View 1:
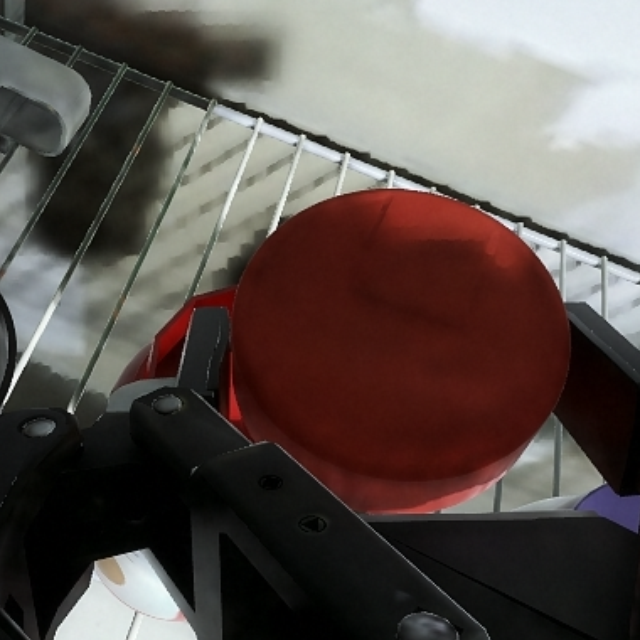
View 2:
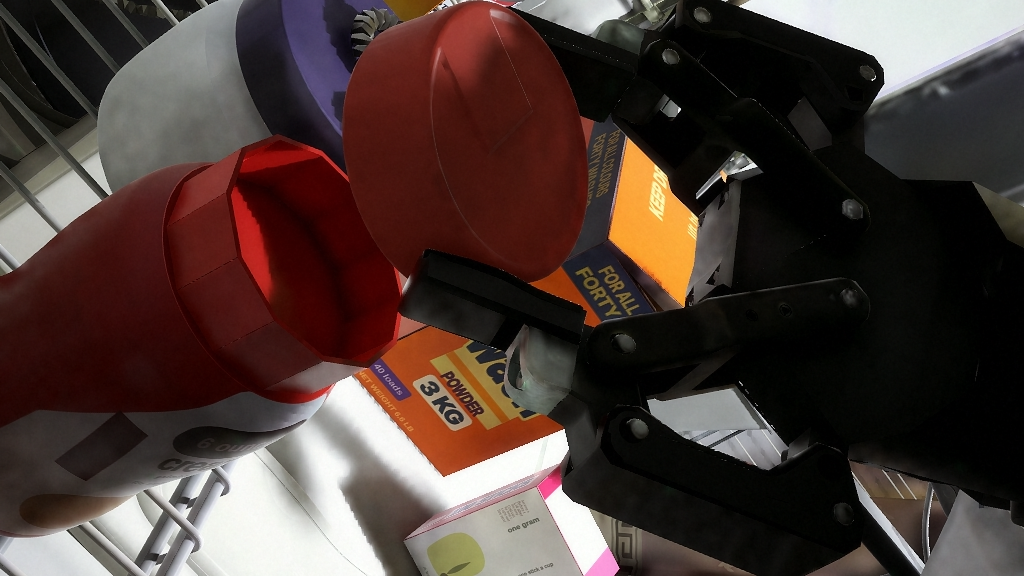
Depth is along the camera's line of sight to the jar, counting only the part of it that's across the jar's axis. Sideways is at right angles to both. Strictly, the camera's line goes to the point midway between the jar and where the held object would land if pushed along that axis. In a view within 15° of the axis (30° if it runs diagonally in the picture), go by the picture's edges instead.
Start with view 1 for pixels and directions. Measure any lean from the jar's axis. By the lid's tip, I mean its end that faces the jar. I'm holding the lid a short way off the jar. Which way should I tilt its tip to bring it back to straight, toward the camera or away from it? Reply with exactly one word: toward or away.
toward

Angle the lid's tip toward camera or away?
toward

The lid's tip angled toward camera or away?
away

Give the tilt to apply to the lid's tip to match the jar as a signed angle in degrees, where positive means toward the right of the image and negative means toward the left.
-12.2°

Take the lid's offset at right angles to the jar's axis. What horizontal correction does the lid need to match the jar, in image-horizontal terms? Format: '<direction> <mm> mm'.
left 18.5 mm

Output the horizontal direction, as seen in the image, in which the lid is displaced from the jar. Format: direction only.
right
